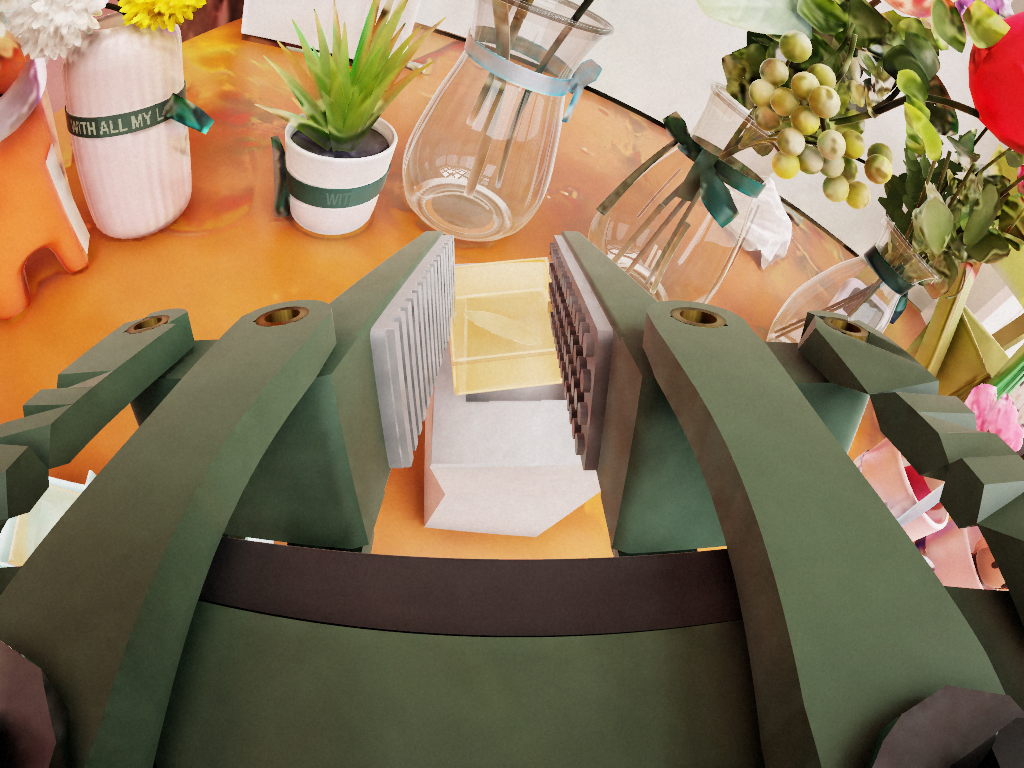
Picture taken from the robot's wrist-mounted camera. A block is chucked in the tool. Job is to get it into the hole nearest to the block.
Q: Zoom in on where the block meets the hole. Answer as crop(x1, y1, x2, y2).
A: crop(360, 220, 610, 470)
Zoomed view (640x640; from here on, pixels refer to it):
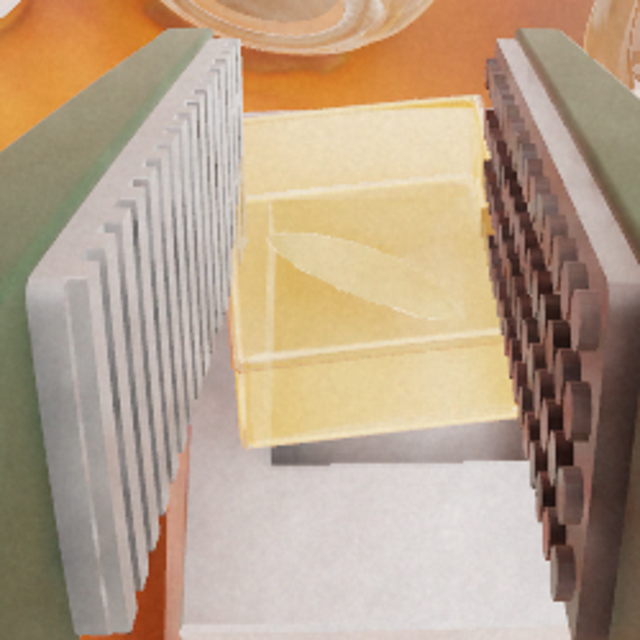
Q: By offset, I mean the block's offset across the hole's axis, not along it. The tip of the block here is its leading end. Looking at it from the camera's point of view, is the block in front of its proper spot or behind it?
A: behind
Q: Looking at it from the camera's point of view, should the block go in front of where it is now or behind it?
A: front
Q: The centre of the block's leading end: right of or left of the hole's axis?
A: Left
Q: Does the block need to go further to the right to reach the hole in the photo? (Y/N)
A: Y
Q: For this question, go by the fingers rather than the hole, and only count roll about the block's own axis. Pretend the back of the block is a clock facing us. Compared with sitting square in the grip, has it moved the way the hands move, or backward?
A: It has moved backward, 8°.
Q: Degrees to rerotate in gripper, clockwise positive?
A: +8°
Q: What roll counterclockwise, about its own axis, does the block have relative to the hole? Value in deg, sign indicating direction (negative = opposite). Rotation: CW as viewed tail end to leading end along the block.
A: +6
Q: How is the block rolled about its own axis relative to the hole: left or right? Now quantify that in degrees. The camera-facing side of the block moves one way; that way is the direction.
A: 6° right
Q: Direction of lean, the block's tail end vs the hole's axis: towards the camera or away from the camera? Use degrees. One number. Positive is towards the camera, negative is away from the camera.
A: -1
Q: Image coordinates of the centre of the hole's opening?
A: x=409, y=321
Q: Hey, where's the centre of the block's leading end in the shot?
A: x=367, y=303
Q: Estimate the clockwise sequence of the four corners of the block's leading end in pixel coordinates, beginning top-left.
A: x=222, y=202, x=478, y=175, x=529, y=418, x=242, y=451
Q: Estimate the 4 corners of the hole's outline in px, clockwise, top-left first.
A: x=269, y=200, x=538, y=196, x=565, y=459, x=262, y=465
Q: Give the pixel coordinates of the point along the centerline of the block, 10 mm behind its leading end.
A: x=366, y=250
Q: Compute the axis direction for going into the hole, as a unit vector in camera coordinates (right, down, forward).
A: [-0.01, 0.44, 0.90]
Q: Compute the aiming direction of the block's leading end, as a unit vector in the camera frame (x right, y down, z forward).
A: [0.00, 0.45, 0.89]
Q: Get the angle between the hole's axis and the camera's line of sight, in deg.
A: 31
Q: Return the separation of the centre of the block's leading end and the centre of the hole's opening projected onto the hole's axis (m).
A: 0.0013
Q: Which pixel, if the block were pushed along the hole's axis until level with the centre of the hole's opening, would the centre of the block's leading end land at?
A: x=368, y=310
